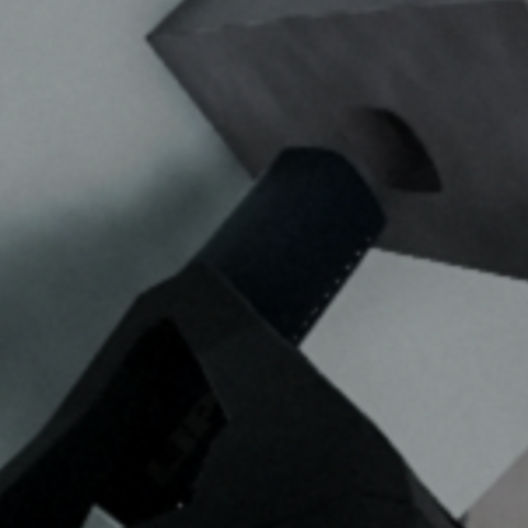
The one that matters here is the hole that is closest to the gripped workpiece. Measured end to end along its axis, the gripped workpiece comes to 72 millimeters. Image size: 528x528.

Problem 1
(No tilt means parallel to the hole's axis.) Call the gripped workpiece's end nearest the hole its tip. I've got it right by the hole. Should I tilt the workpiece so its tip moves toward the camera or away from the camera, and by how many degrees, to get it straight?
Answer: Tip toward the camera, 4.2°

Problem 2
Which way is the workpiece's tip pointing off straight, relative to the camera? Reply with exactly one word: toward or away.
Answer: away
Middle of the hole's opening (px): [389, 150]
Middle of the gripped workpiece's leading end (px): [336, 188]
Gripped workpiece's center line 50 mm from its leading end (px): [172, 398]
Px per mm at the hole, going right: 5.3
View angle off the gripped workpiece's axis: 60.8°
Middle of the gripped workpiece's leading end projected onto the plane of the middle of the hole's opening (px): [368, 147]
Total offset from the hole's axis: 5.5 mm
